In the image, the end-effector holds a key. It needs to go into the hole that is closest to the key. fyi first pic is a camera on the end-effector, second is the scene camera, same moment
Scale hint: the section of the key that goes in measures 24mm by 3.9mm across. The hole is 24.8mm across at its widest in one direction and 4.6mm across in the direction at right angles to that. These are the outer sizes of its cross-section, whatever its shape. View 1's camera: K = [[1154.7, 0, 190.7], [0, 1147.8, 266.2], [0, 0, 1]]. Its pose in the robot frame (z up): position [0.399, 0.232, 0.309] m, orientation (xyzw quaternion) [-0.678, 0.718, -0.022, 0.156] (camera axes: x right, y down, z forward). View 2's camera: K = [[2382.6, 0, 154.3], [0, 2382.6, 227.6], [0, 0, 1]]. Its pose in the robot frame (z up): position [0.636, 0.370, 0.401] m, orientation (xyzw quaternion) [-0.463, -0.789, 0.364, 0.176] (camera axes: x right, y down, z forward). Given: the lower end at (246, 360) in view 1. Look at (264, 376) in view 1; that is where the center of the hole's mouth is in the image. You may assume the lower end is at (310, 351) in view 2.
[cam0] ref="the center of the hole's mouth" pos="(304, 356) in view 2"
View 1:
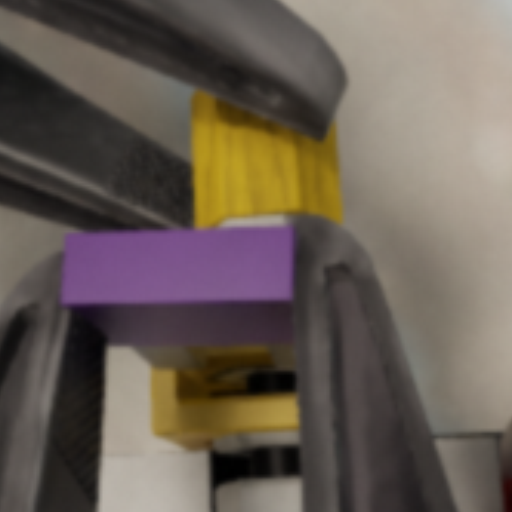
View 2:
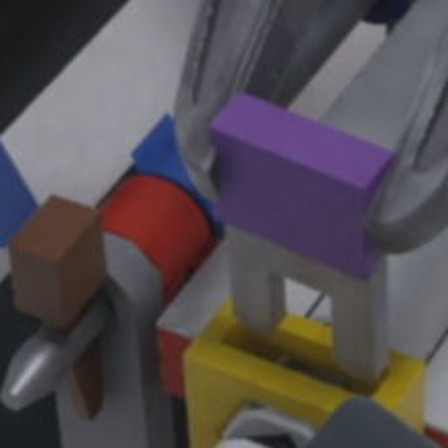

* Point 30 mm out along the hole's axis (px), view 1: (228, 335)
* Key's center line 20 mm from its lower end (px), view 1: (218, 322)
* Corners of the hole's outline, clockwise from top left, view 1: (175, 359), (354, 347), (357, 393), (177, 404)
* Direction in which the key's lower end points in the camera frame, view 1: [0.21, 0.30, 0.93]
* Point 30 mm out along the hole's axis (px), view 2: (300, 202)
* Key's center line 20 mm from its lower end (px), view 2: (305, 256)
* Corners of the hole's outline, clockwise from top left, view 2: (240, 314), (390, 370), (370, 398), (219, 342)
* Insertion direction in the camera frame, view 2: [0.06, 0.74, 0.67]
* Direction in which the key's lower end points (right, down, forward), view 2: [0.08, 0.69, 0.72]
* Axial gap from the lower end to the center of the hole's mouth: 3 mm
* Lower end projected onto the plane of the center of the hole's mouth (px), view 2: (310, 368)
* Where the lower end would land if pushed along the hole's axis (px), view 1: (250, 364)

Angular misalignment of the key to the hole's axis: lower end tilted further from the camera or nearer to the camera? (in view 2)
Further

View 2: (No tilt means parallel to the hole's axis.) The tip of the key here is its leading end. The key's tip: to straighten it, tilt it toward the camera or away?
Toward, by 4°.

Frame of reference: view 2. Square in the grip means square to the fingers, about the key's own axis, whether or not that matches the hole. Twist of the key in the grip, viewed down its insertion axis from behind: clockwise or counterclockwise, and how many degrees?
Clockwise 6°

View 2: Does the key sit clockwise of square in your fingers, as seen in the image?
Yes

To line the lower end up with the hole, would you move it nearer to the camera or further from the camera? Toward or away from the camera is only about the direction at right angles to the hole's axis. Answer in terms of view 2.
Further

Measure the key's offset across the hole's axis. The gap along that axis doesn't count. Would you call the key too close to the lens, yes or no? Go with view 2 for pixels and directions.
Yes

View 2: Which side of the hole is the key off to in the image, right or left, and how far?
Right, 1 mm

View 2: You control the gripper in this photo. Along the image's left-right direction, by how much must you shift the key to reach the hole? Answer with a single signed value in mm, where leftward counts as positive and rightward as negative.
+1 mm

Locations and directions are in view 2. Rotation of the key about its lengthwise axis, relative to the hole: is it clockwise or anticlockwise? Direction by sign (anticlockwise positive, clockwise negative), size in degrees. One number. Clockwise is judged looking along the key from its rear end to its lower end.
-3

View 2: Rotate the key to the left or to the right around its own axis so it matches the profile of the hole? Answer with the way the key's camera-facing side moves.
Right
